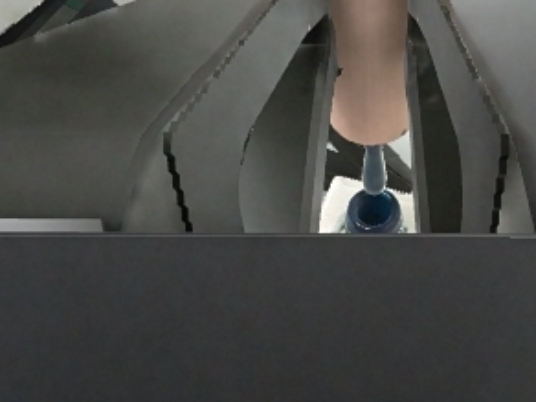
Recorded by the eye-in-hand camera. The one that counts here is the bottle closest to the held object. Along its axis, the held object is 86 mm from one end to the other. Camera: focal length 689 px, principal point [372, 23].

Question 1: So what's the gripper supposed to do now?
Move the held object 1.7 mm away from the camera. Then guide it straight in.
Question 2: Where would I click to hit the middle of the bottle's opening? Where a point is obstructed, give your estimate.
[374, 207]
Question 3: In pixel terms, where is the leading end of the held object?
[374, 188]
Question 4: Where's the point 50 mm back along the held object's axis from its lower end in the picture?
[370, 3]
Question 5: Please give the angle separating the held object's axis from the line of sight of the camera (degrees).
32 deg
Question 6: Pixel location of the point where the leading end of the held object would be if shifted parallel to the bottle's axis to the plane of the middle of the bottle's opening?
[375, 215]
